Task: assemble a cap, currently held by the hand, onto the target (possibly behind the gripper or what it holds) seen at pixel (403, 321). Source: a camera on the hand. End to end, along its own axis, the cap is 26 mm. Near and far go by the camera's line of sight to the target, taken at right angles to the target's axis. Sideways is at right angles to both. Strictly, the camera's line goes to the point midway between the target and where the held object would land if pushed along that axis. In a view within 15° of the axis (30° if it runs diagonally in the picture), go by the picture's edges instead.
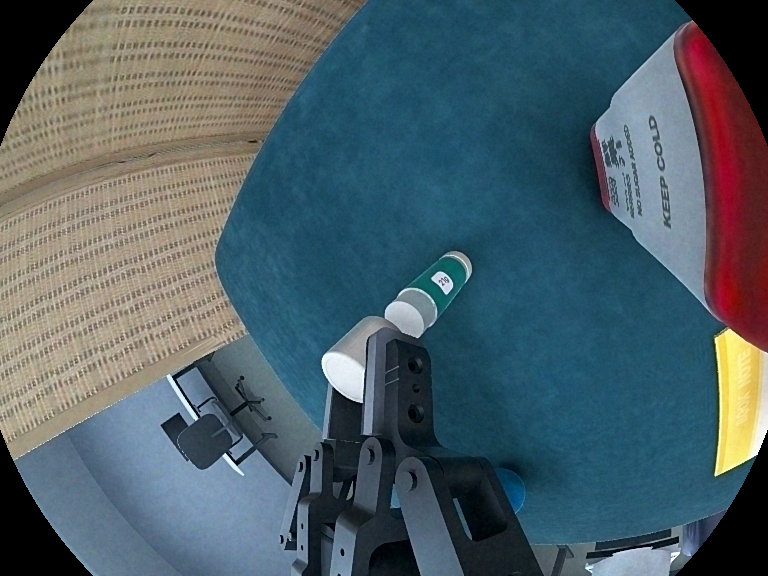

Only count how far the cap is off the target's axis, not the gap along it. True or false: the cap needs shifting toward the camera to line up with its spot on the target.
False
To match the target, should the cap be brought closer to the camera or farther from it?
Farther
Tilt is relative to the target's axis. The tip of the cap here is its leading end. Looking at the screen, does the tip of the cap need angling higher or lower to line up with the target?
Lower
